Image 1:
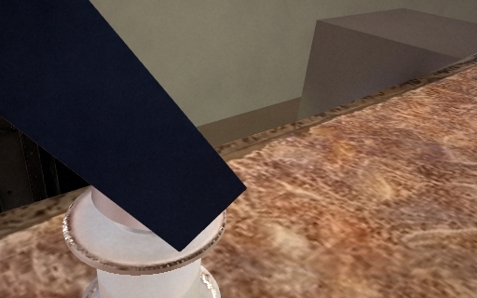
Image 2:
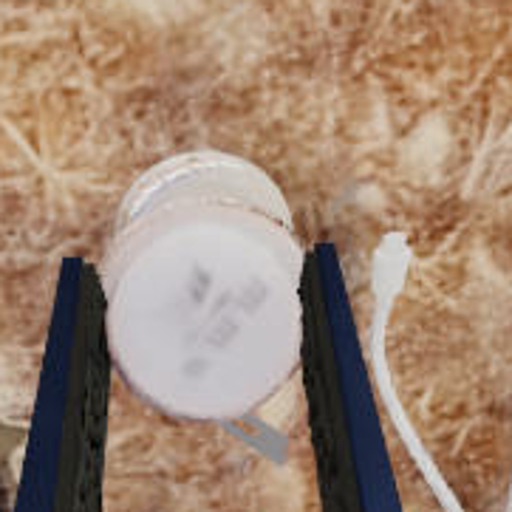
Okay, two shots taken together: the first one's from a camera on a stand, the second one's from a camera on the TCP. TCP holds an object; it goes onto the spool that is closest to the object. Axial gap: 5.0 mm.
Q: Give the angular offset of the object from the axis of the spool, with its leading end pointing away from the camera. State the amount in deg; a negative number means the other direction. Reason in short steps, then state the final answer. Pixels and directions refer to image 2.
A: If it were straight, the object would be seen about 29° from end-on
It's seen about 18° from end-on
Its tail end leans 29 - 18 = 11° closer to the camera, so its leading end points farther from the camera
=> 11

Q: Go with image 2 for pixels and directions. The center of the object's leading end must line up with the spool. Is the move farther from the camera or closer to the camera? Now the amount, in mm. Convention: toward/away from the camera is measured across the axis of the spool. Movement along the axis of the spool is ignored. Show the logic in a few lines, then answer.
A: Image 2: leading end at (204, 310), spool at (207, 310)
Image 1: leading end at (153, 197), spool at (147, 212)
Let g be the gap along the axis, d the offset away from image 2's camera, and s the offset to the right in image 2
s ≈ -0.7 mm
In image 2 it looks 0.1 mm out along the axis: 0.48 g + 0.88 d = 0.1
In image 1 it looks 4.8 mm out along the axis: 0.8 g - 0.18 d - 0.57 s = 4.8
Solving: g = 4.9 mm, d = -2.6 mm
=> 2.6 mm farther

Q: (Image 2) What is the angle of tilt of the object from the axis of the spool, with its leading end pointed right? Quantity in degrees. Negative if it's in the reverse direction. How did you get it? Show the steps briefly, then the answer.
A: Leading end at (204, 310)
10 mm back along its center line: (204, 327)
If it were straight, that would be at (205, 336)
The difference has a component of 1.3 px left
At about 5.04 px/mm, that's 1.3 / 5.04 = 0.3 mm
Its tail end leans asin(0.3 / 10) = 2° that way, so its leading end points right
=> 2
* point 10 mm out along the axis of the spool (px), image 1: (146, 187)
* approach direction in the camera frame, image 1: [-0.06, 0.88, 0.48]
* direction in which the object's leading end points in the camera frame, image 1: [-0.20, 0.91, 0.37]
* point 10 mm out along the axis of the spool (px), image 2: (209, 334)
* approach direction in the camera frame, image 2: [-0.05, -0.20, 0.98]
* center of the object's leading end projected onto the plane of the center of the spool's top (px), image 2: (204, 299)
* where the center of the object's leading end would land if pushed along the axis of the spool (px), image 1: (154, 209)
